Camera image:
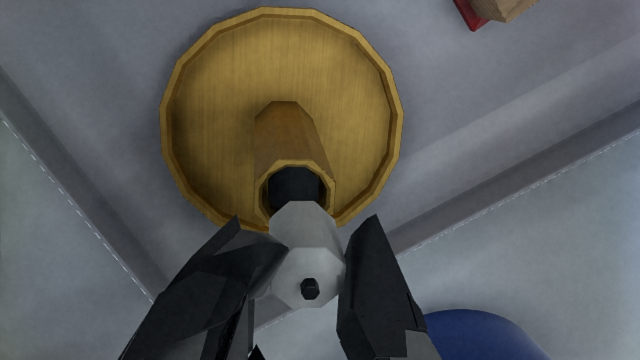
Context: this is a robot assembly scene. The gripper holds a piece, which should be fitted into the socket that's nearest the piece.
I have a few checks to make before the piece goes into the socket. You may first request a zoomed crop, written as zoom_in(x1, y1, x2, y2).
zoom_in(150, 110, 380, 340)
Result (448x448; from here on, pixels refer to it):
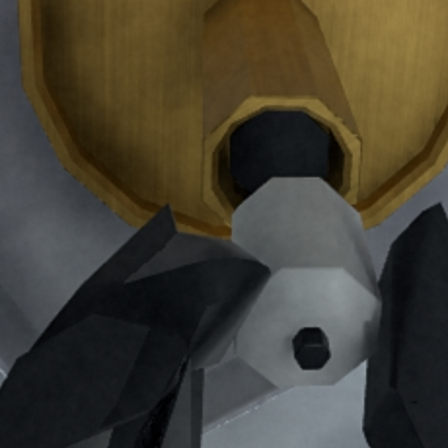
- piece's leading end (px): (293, 224)
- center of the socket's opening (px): (281, 171)
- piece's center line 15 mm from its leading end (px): (303, 292)
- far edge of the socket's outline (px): (291, 231)
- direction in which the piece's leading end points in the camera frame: [-0.11, -0.45, 0.89]
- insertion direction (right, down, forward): [-0.11, -0.37, 0.92]
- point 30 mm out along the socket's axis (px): (298, 273)
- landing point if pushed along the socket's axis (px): (284, 170)
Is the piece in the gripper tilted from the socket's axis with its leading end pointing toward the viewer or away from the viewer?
toward
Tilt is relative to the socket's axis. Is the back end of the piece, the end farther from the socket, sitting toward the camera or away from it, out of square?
Away from it
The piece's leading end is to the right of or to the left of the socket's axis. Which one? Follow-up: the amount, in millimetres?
right, 0.4 mm
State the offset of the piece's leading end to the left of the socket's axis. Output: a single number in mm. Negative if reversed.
-0.4
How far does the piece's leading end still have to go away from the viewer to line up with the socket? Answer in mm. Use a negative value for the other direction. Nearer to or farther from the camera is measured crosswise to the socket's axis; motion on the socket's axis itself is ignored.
0.1
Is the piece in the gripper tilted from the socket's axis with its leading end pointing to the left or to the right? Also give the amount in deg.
right, 1°
